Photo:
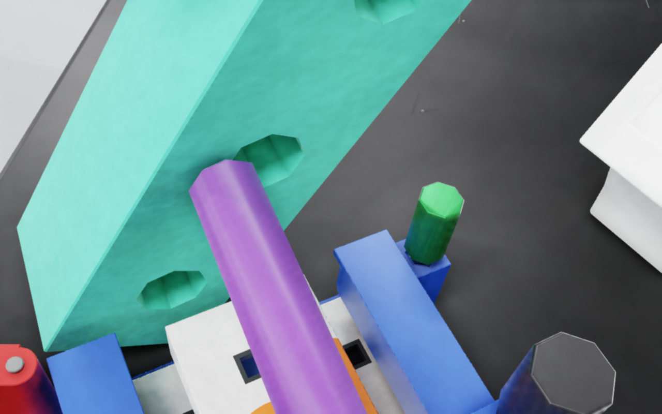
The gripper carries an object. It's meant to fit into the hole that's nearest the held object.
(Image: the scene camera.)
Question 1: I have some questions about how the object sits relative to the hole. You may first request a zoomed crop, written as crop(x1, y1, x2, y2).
crop(10, 40, 380, 410)
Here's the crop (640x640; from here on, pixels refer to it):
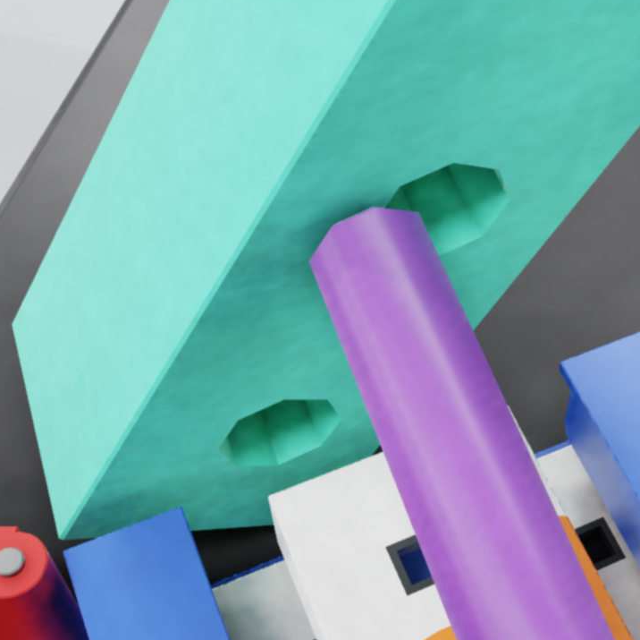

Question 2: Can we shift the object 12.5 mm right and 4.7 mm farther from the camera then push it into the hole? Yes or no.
Yes. It's already straight, so go ahead.
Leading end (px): (367, 241)
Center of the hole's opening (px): (442, 212)
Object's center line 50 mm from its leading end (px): (486, 522)
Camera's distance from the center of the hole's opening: 20.4 cm
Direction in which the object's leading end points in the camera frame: [-0.39, -0.77, 0.51]
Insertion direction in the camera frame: [-0.39, -0.77, 0.51]

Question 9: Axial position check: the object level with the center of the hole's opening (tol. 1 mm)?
No
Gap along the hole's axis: 2.8 mm
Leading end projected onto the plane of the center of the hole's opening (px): (362, 228)
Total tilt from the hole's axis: 0°
